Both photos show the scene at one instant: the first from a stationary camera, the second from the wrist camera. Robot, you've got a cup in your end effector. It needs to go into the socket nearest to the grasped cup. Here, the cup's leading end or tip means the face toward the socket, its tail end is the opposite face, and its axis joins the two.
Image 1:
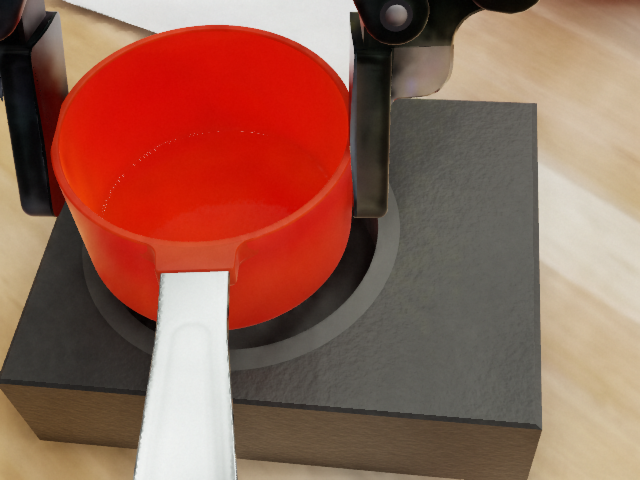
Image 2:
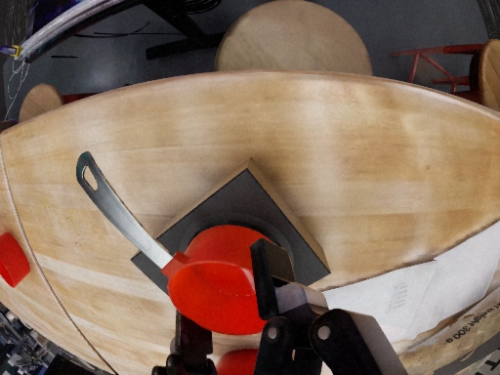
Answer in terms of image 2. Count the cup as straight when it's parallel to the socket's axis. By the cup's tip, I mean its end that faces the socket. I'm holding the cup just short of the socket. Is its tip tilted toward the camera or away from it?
Toward the camera.

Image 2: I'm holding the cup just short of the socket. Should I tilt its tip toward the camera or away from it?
Away from the camera.

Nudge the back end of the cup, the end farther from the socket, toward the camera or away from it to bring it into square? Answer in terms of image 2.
Toward the camera

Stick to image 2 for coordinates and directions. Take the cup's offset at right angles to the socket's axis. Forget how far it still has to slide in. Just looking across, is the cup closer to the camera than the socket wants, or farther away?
closer

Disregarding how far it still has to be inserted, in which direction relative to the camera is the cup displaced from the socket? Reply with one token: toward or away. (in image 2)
toward
